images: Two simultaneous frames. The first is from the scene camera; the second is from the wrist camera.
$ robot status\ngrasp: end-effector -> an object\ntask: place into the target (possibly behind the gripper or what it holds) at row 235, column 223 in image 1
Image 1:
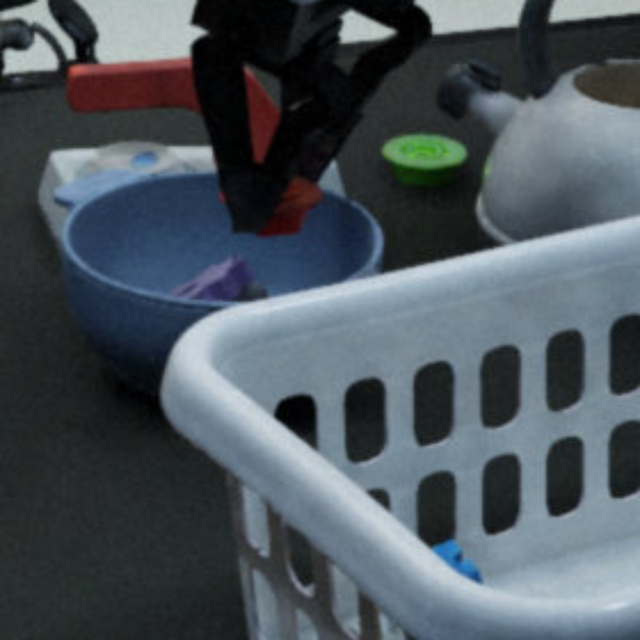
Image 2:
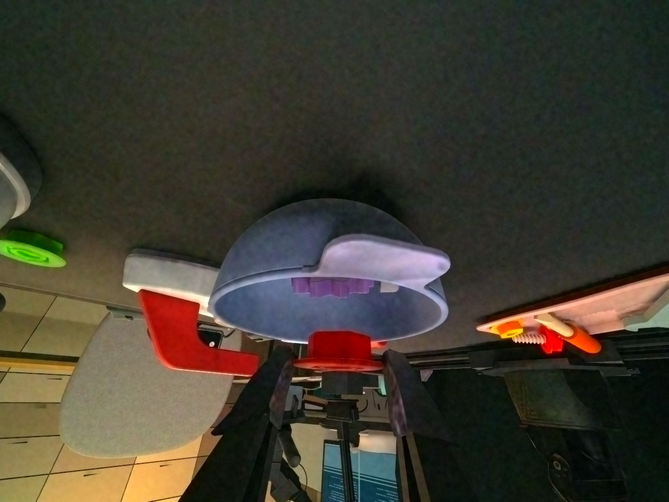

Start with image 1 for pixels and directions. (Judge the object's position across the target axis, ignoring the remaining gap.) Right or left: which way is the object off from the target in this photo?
It's off to the right.
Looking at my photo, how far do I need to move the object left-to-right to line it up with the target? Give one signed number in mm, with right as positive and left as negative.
-17.2 mm
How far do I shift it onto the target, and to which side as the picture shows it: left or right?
17.2 mm to the left
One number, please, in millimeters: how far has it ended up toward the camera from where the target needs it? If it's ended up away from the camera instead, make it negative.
+15.2 mm
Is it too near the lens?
Yes
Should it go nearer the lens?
No
